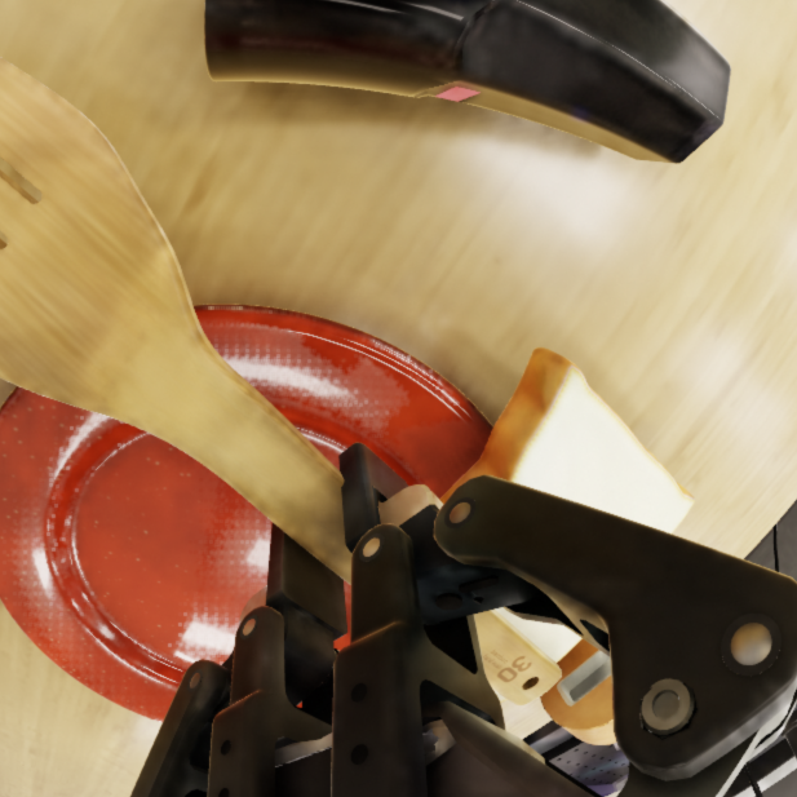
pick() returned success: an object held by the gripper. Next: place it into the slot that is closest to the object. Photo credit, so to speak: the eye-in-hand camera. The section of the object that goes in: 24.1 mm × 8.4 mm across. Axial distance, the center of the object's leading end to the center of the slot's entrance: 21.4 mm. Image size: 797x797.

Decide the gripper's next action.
Shift the object 18.5 mm to the right and 4.9 mm toward the top of the picture. Then guide it straight in.
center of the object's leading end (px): (541, 687)
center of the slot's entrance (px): (589, 674)
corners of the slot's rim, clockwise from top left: (558, 684), (606, 645), (621, 664), (571, 704)
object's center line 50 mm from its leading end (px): (490, 645)
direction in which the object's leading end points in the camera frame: [0.68, 0.59, 0.44]
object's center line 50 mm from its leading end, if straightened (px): (488, 643)
